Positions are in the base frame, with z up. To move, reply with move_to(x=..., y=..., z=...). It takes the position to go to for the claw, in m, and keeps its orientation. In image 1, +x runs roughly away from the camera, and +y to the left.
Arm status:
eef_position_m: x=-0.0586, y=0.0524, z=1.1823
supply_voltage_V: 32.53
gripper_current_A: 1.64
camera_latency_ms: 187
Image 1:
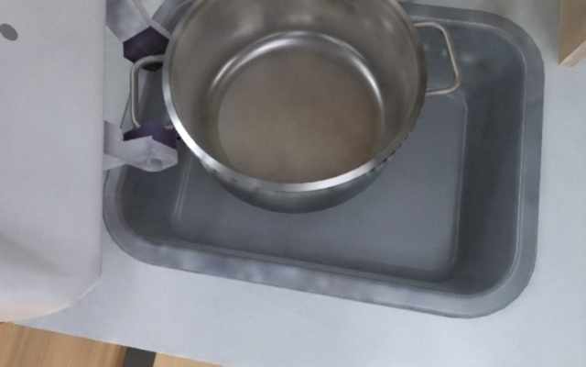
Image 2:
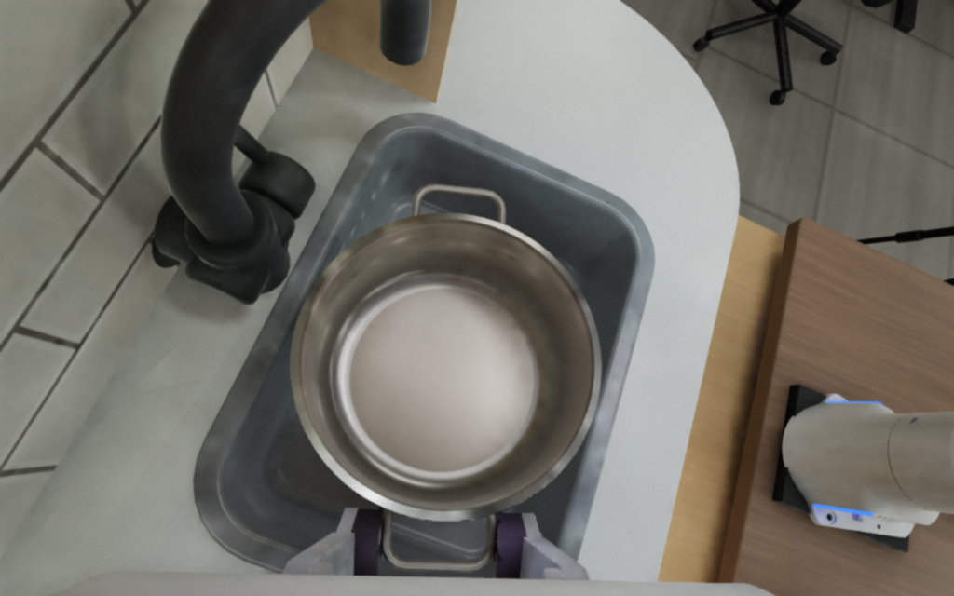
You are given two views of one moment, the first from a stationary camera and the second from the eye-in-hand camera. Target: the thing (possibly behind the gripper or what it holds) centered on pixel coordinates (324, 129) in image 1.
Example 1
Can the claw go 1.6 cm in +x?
move_to(x=-0.0426, y=0.0524, z=1.1823)
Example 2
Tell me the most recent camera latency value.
187 ms
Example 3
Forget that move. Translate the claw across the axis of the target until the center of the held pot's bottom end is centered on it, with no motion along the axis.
move_to(x=-0.0612, y=0.0353, z=1.1823)
